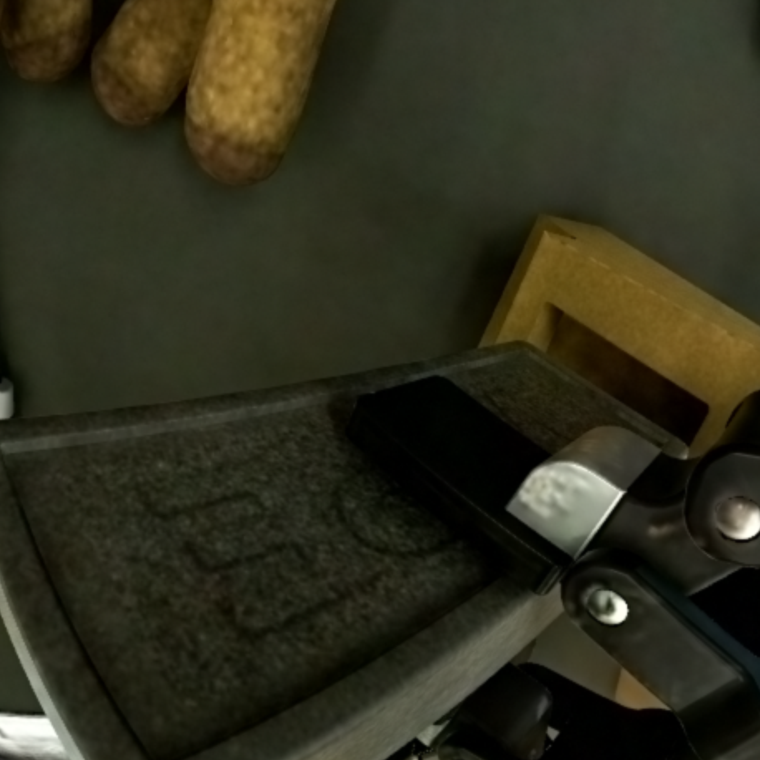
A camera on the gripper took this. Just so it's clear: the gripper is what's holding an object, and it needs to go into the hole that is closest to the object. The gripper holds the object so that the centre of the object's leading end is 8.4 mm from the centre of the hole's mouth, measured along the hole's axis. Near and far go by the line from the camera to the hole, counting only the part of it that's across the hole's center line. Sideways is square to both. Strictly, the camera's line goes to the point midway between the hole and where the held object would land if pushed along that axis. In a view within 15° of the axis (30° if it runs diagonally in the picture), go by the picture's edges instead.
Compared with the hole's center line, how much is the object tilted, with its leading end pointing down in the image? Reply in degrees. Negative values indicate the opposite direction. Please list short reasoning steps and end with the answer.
Leading end at [581, 436]
50 mm back along its center line: [453, 504]
If it were straight, that would be at [434, 466]
The difference has a component of 39.9 px down in the image
At about 5.38 px/mm, that's 39.9 / 5.38 = 7.4 mm
Its rear end leans asin(7.4 / 50) = 9° that way, so its leading end points up in the image
Answer: -9
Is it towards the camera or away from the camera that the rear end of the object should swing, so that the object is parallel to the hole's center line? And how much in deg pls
away, 3 degrees
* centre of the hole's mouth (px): [594, 405]
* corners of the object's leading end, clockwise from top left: [527, 338], [693, 440], [638, 532], [488, 429]
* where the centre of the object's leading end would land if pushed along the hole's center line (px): [599, 432]
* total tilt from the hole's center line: 9 degrees
